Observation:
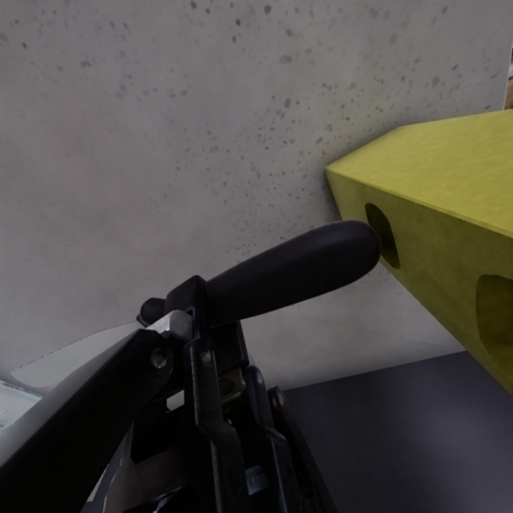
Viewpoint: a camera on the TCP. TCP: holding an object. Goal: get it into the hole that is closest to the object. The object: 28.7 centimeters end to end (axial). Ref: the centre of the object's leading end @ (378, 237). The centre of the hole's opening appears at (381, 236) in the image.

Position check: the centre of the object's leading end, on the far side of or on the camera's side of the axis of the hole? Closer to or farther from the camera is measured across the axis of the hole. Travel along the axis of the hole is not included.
Camera's side

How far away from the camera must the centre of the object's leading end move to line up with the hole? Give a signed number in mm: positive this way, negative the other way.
2.6

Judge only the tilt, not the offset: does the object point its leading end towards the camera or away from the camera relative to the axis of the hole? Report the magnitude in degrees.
Towards, 1°

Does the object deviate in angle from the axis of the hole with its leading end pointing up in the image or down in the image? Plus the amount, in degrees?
Down, 1°

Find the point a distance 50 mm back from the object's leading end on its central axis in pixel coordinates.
(271, 279)

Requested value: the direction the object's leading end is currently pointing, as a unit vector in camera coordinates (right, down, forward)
[0.88, -0.39, -0.29]

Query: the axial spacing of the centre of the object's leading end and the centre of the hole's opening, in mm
1.9 mm

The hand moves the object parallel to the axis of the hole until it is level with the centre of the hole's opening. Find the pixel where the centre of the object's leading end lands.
(383, 235)

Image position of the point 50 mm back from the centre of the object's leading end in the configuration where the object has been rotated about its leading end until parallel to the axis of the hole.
(272, 281)

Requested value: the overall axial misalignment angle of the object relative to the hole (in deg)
1°
